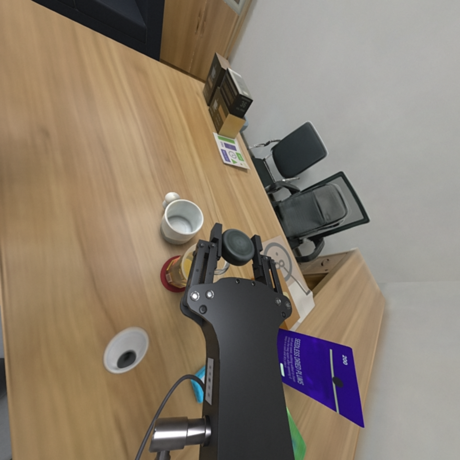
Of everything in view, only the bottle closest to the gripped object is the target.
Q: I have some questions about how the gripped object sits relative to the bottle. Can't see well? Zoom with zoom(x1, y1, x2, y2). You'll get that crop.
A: zoom(160, 200, 260, 300)
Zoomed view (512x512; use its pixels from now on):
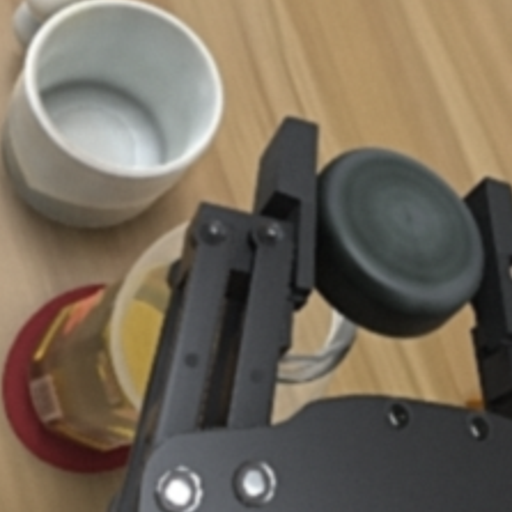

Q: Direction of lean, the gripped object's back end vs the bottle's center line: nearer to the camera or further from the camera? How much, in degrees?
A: Further, 7°

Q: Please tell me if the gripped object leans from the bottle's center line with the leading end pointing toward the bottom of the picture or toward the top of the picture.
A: Down

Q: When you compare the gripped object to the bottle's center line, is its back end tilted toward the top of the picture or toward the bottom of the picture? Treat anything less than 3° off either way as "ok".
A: Up

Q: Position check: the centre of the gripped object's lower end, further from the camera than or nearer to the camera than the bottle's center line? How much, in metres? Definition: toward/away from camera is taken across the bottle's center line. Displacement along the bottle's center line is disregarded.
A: Nearer, 0.001 m

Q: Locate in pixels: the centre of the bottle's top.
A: [307, 292]

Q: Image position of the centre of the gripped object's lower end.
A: [378, 250]

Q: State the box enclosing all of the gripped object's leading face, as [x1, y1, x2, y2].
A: [291, 173, 458, 340]

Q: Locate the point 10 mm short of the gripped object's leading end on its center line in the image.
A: [402, 226]

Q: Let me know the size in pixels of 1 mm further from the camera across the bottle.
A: 3.4

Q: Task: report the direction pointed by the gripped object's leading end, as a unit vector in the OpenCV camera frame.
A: [-0.48, 0.60, 0.64]

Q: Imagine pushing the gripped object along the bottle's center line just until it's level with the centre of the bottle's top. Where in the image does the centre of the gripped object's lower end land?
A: [301, 282]

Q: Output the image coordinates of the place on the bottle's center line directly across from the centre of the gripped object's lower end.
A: [386, 261]

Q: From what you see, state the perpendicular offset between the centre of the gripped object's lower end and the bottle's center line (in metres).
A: 0.003 m
